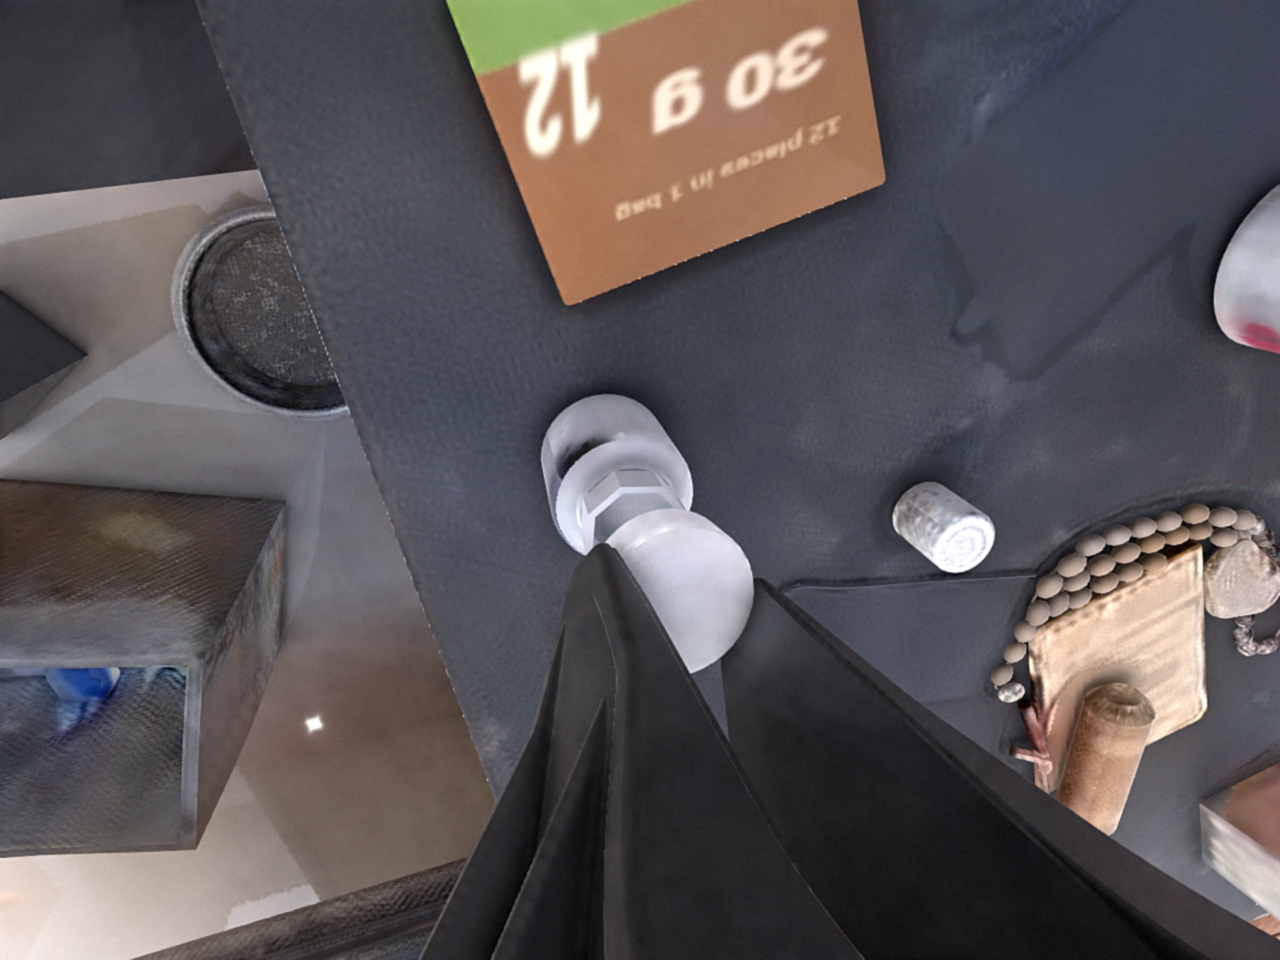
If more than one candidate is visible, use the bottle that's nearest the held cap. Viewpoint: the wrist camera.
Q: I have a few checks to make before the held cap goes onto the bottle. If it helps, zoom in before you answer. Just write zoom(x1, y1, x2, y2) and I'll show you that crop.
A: zoom(460, 380, 770, 690)
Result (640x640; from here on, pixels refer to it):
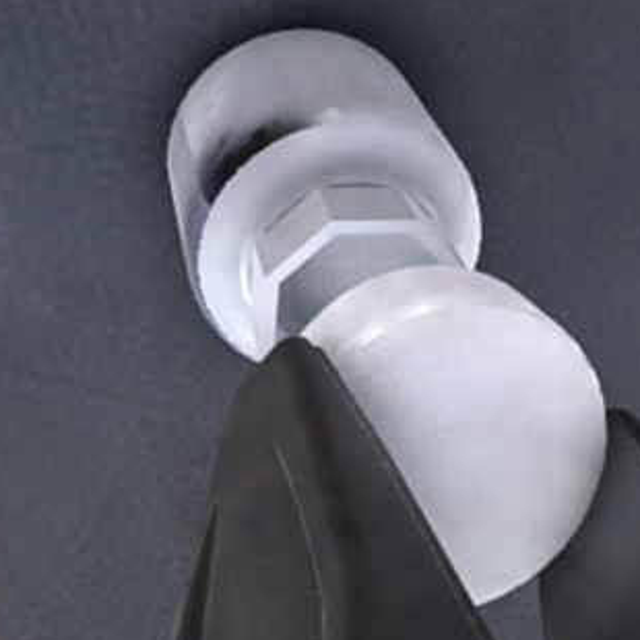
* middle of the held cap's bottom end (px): x=414, y=411
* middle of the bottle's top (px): x=365, y=314
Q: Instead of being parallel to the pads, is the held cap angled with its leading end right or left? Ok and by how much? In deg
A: 0 degrees
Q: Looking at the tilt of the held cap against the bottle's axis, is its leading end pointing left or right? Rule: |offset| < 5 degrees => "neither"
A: left
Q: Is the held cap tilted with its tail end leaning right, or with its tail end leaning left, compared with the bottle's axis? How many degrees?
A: right, 7 degrees
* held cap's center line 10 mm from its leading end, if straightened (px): x=444, y=481
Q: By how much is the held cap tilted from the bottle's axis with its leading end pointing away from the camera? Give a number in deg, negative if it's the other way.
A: +9
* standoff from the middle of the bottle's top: 18 mm
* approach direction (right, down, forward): [-0.22, -0.43, 0.88]
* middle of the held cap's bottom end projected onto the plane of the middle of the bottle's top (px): x=368, y=305
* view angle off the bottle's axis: 33 degrees
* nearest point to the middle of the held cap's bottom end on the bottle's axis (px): x=411, y=420
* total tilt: 11 degrees
